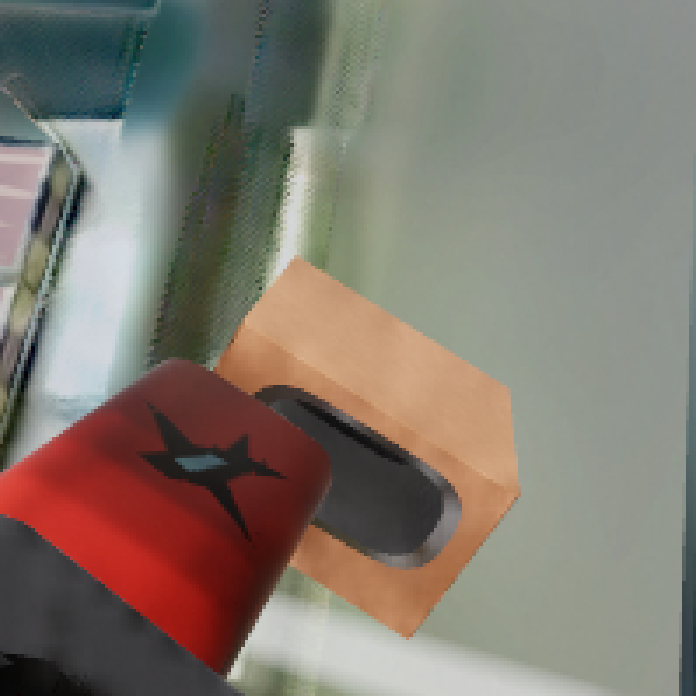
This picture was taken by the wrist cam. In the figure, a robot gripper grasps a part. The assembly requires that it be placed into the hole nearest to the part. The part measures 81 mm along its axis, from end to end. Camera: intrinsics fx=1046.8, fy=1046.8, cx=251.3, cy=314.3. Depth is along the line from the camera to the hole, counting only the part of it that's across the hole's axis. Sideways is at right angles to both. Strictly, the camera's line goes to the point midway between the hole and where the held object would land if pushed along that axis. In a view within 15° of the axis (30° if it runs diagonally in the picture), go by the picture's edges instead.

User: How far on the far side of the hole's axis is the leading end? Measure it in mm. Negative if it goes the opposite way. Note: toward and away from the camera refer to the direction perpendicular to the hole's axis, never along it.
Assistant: -6.7
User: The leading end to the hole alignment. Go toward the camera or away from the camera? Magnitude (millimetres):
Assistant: away, 6.7 mm
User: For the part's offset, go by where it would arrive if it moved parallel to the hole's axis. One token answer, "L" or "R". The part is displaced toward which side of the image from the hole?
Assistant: L
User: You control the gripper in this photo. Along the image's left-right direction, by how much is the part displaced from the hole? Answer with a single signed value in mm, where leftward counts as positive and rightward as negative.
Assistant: +13.3 mm
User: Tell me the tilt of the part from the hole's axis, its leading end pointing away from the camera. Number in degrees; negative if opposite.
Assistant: 1
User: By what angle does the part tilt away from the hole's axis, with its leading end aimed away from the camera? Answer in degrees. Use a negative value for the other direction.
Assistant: 1
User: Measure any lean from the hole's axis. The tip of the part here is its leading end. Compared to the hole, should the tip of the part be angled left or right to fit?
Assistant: Left.
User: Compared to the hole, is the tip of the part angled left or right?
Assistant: Right.
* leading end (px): (239, 432)
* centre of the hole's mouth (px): (342, 477)
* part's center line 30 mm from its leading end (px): (143, 539)
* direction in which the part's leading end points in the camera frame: [0.26, -0.20, 0.94]
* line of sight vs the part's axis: 24 degrees
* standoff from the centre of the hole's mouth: 14.8 mm
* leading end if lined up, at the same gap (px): (327, 529)
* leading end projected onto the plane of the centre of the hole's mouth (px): (264, 390)
